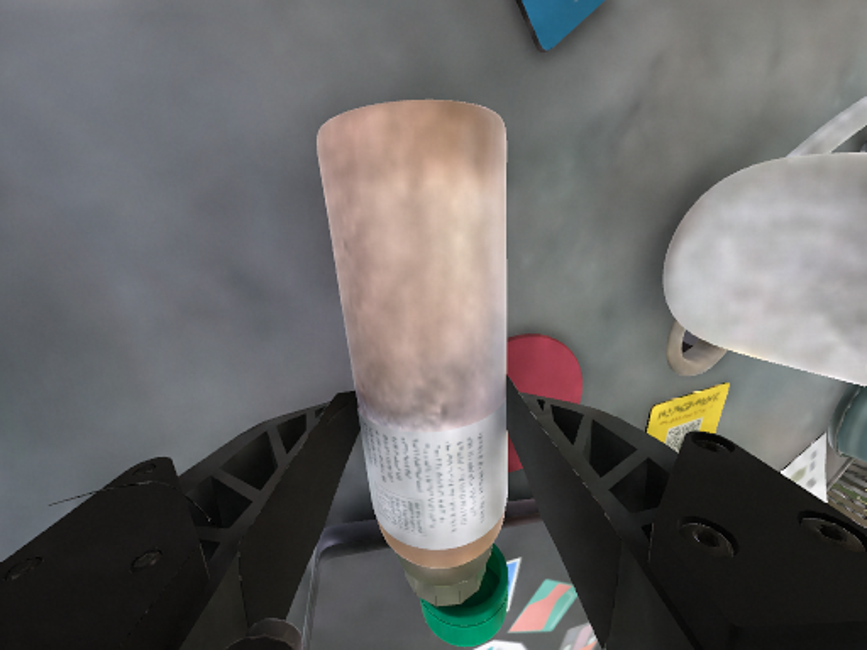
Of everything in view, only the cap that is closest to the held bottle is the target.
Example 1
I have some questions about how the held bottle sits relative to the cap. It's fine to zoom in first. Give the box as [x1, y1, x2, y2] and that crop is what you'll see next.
[170, 240, 580, 650]
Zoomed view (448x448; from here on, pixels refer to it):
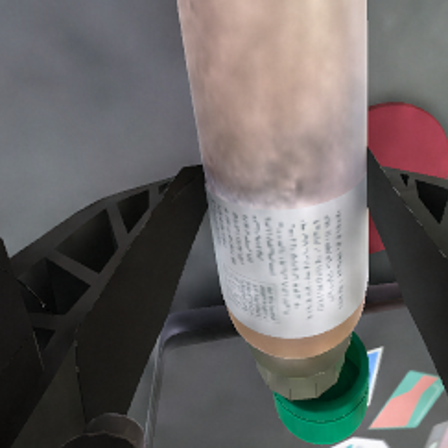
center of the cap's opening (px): (318, 357)

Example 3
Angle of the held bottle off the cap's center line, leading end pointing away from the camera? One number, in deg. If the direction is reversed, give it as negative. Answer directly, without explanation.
4
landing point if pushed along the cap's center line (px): (301, 365)
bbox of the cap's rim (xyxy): [276, 322, 360, 402]
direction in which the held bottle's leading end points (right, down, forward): [0.07, 0.95, 0.29]
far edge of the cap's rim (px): (314, 322)
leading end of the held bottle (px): (300, 351)
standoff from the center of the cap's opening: 6.6 mm
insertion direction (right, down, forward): [0.08, 0.97, 0.23]
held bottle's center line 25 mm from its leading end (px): (296, 302)

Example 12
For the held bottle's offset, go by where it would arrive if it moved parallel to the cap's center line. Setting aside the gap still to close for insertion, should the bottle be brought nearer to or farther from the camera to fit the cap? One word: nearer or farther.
farther

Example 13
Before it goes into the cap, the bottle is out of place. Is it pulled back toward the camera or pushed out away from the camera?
Pulled back

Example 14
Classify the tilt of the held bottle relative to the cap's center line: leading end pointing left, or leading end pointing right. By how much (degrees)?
0°

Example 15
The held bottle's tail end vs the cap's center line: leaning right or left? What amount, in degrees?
0°
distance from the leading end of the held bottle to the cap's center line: 7.6 mm
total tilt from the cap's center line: 4°
